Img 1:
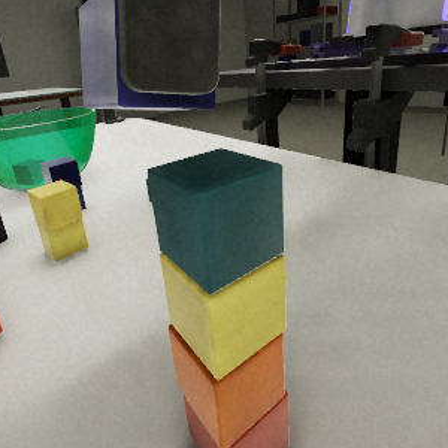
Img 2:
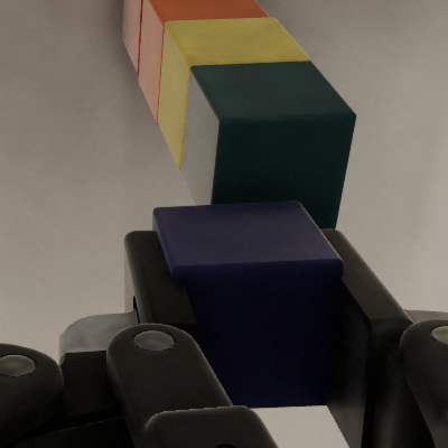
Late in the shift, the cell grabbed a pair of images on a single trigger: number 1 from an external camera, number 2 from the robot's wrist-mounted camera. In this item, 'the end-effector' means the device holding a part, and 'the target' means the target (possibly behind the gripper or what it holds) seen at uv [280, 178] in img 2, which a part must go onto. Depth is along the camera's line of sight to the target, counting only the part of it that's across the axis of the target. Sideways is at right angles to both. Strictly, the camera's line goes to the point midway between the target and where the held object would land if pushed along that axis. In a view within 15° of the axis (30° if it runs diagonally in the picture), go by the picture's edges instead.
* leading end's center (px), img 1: (147,108)
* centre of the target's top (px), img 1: (212,165)
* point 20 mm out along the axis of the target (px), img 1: (204,85)
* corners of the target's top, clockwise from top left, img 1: (144,168), (221,146), (285,163), (197,195)
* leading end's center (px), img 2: (224,269)
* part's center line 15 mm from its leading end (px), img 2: (241,308)
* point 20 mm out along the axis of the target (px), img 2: (316,237)
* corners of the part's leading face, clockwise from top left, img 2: (152,205), (300,199), (293,329), (152,335)
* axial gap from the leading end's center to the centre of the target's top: 15.1 mm
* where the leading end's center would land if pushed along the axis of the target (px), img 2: (204,223)
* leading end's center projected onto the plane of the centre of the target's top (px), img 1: (155,164)
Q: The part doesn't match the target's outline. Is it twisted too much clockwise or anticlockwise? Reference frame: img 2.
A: anticlockwise
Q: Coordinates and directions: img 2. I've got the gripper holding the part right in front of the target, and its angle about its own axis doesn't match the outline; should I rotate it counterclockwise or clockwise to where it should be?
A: Rotate it 2° clockwise.
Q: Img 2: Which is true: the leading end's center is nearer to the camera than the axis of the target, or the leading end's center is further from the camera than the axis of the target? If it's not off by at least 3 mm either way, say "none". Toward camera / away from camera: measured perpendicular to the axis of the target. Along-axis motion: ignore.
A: none
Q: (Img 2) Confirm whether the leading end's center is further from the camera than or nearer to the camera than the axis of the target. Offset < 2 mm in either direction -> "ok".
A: ok
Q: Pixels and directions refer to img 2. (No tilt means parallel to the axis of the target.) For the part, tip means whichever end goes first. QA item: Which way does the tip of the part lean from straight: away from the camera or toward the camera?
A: The tip leans 11° away from the camera.
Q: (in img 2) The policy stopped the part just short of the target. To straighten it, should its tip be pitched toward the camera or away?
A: Its tip should be pitched toward the camera.
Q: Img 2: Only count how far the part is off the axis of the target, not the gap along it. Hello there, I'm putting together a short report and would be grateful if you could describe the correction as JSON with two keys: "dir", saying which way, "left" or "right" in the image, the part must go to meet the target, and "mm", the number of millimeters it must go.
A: {"dir": "right", "mm": 16.5}
